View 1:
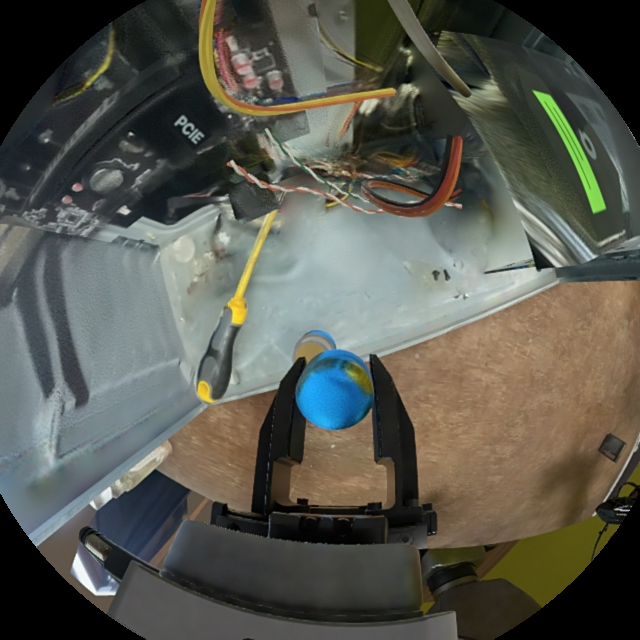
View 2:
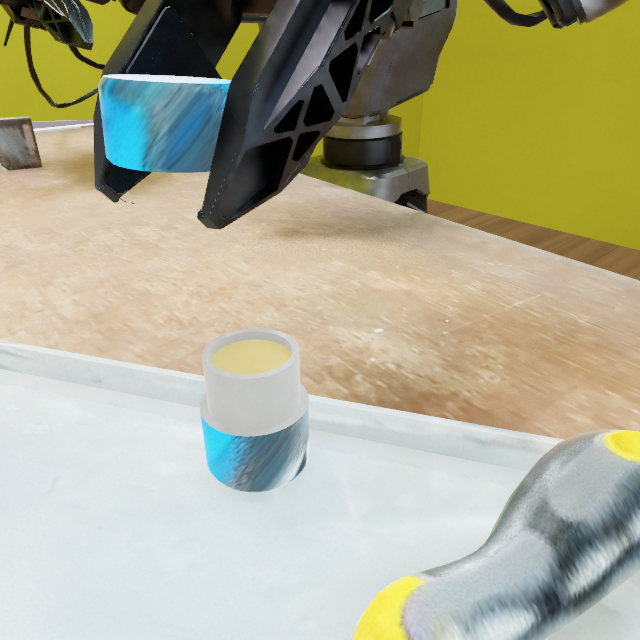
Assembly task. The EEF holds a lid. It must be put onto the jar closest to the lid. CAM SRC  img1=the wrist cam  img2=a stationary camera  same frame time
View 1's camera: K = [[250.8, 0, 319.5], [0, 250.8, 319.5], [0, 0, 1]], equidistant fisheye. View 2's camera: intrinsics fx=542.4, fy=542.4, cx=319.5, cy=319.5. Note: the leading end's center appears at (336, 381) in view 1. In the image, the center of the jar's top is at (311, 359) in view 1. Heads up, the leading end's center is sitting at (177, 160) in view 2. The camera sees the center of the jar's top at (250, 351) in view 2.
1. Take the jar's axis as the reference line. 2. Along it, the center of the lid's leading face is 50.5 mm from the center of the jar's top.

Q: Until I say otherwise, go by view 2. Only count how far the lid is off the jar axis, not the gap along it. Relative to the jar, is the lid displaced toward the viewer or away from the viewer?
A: Away from the viewer
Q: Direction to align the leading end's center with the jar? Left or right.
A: right
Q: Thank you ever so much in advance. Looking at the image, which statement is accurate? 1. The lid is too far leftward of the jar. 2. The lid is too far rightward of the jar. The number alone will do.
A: 1
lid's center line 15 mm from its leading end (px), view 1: (334, 395)
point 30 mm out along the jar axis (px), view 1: (304, 372)
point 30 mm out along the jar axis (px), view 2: (243, 250)
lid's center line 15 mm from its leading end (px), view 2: (173, 95)
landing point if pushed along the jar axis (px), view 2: (199, 335)
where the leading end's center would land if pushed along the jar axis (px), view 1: (338, 357)
